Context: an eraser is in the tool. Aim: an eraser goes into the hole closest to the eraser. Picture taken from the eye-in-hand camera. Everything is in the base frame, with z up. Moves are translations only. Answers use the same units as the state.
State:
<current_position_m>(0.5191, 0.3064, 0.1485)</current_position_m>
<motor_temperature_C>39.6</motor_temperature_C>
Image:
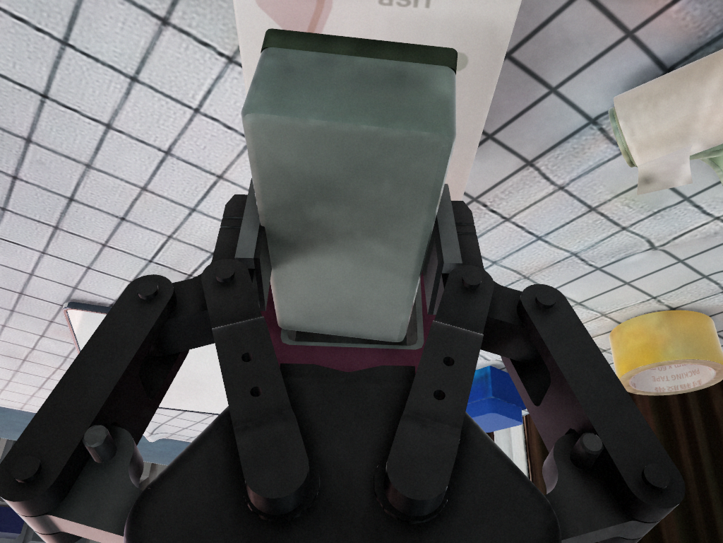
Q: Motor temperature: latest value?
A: 39.6 C
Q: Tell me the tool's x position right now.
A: 0.5191
